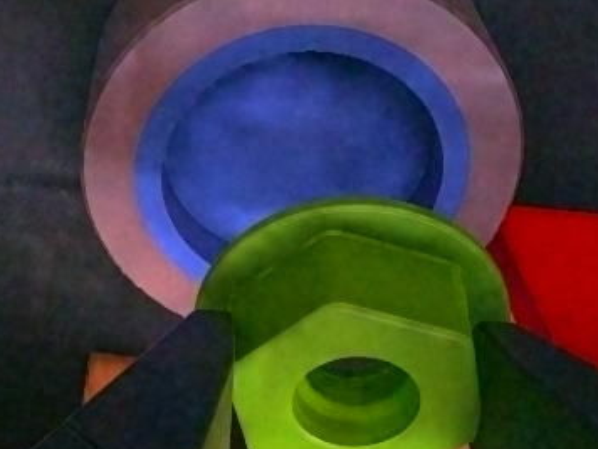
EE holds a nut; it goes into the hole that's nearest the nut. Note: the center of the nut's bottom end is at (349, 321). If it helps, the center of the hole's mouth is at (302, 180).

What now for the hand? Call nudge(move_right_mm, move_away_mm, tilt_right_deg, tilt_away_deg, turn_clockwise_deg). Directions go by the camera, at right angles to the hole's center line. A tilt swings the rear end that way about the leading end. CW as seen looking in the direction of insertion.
nudge(-2.8, -3.6, 4, 0, 0)
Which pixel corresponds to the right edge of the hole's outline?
(443, 156)
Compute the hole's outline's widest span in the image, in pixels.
283
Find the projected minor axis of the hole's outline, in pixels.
235
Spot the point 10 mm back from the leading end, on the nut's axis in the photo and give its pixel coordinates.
(354, 386)
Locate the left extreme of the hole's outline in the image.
(164, 203)
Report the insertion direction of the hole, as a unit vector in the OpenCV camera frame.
[-0.03, -0.61, 0.79]
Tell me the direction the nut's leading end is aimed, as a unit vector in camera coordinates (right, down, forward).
[0.04, -0.62, 0.79]
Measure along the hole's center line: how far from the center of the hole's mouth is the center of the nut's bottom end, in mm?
23.8 mm
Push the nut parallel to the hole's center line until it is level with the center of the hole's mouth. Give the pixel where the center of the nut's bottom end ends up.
(327, 199)
